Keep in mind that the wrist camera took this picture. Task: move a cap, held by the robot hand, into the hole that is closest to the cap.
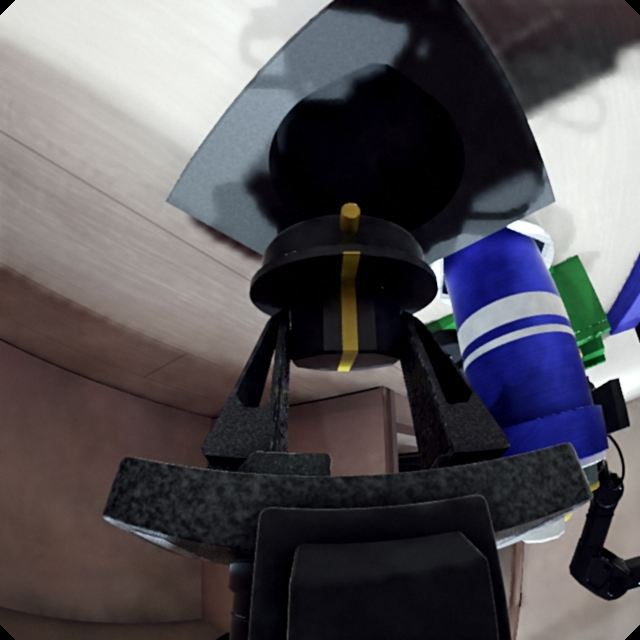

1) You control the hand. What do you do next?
Tilt the cap's tail end 12 deg toward the viewer, pivoting on its leading end. Shift the cap 14.6 mm to the right and 32.2 mm toward the viewer. Then guide it straight in.
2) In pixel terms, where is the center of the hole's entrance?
(369, 171)
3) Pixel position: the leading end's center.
(342, 259)
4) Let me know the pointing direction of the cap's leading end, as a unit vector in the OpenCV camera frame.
[0.00, -0.95, 0.30]
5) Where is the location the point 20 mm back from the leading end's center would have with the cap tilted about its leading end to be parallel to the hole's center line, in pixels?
(344, 296)
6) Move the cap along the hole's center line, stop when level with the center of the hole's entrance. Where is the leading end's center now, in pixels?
(341, 230)
